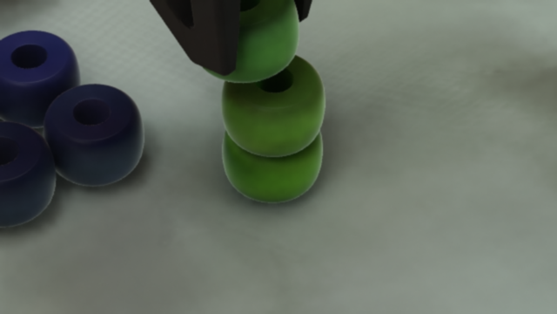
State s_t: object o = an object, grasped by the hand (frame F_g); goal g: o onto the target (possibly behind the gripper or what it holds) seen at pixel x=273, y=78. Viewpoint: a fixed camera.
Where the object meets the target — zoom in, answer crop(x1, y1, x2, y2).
crop(150, 0, 380, 230)
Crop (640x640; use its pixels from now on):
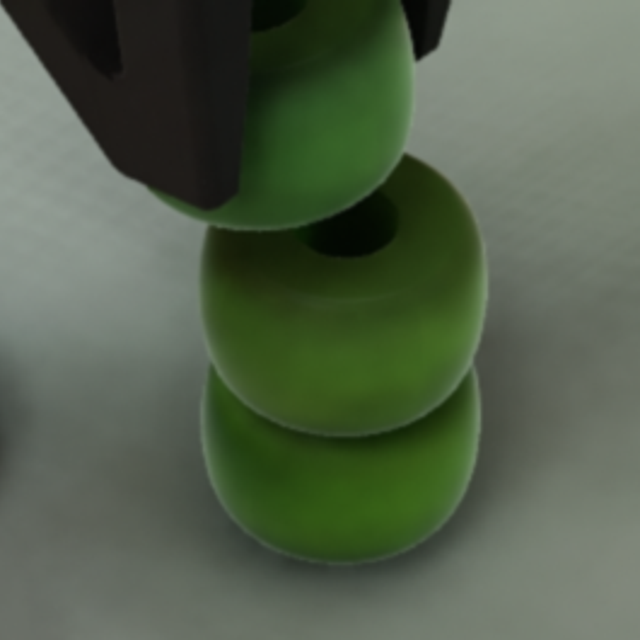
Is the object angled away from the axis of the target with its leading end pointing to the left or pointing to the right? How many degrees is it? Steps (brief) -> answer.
Leading end at (272, 154)
10 mm back along its center line: (261, 70)
If it were straight, that would be at (274, 74)
The difference has a component of 12.5 px to the left
At about 10.62 px/mm, that's 12.5 / 10.62 = 1.2 mm
Its tail end leans asin(1.2 / 10) = 7° that way, so its leading end points to the right
Final answer: Right, 7°
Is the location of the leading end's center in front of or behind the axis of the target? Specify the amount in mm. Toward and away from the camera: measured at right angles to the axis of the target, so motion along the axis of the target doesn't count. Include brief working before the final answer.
Leading end at (272, 154), target at (344, 219)
Gap along the axis ≈ 8.6 mm
Pushed straight on, it lands at (271, 219)
Its miss has a component of 2.4 px toward the viewer
Scale that way ≈ 7.03 px/mm
Offset = 2.4 / 7.03 = 0.3 mm
Final answer: In front, 0.3 mm
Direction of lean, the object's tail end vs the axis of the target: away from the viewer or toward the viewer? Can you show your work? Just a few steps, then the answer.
Leading end at (272, 154)
10 mm back along its center line: (261, 70)
If it were straight, that would be at (274, 74)
The difference has a component of 4.5 px away from the viewer
At about 7.01 px/mm, that's 4.5 / 7.01 = 0.6 mm
Its tail end leans asin(0.6 / 10) = 3° that way, so its leading end points toward the viewer
Final answer: Away
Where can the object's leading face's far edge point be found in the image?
(276, 72)
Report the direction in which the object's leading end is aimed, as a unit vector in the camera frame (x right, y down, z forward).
[0.09, 0.73, 0.67]
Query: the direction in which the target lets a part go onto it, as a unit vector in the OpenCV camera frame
[-0.03, 0.69, 0.72]
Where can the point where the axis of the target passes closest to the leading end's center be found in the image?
(347, 153)
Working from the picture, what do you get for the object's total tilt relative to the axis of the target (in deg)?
8°
